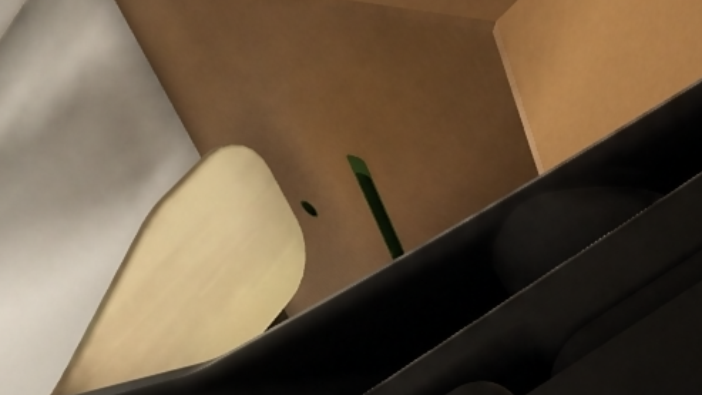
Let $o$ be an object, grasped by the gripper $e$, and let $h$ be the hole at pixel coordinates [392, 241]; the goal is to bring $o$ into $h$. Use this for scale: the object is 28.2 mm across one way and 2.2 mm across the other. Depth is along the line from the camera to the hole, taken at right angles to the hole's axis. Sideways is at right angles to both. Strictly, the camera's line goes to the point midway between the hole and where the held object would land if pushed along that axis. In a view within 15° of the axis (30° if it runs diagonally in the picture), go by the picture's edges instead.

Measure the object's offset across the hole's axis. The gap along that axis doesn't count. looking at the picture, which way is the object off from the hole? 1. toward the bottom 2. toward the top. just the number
2

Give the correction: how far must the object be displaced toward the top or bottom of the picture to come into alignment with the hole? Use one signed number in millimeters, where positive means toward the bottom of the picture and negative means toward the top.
+17.4 mm

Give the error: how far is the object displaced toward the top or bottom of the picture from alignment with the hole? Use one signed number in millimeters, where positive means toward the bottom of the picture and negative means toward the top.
-17.4 mm

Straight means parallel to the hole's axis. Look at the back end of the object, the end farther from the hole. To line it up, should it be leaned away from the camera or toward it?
Away

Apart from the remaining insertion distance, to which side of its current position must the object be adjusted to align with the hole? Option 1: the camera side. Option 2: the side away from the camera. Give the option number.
1

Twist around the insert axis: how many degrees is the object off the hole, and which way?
11°, counterclockwise

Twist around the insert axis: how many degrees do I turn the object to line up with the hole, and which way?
11°, clockwise
